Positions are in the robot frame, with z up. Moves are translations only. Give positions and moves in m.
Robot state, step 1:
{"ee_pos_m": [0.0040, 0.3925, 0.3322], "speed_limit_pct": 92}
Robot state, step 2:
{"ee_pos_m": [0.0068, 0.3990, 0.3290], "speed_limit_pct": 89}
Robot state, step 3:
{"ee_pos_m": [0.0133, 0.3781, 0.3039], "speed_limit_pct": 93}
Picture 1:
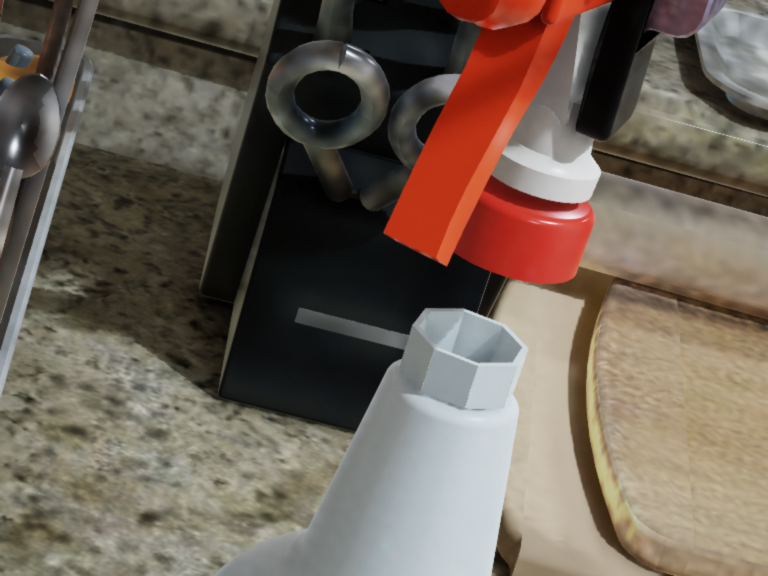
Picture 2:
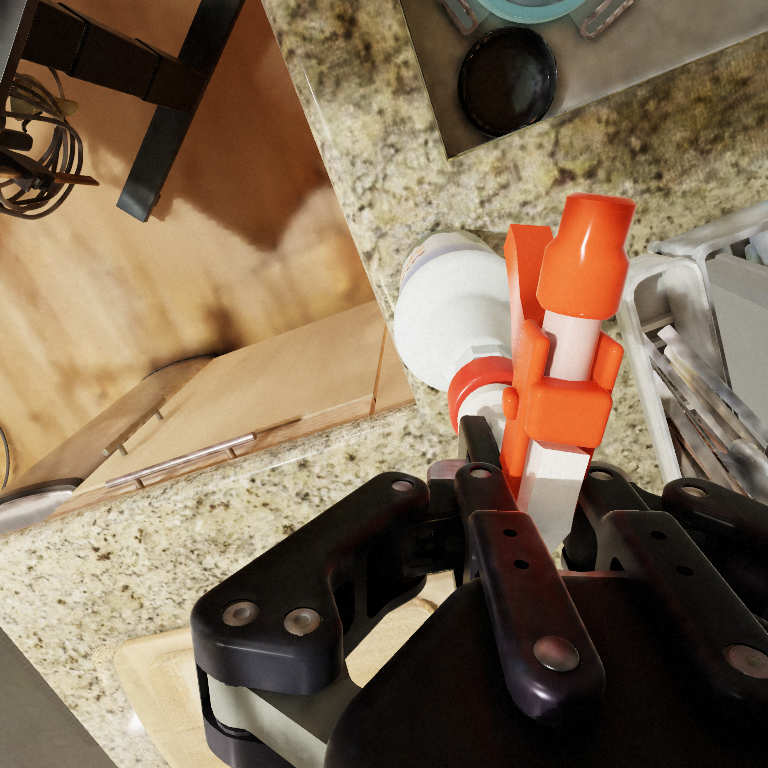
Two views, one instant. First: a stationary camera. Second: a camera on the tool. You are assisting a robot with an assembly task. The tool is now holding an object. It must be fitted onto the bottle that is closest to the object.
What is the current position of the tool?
[0.0133, 0.3781, 0.3039]
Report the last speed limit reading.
93%
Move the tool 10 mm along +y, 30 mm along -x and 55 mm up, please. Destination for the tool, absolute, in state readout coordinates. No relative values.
[-0.0167, 0.3881, 0.3589]
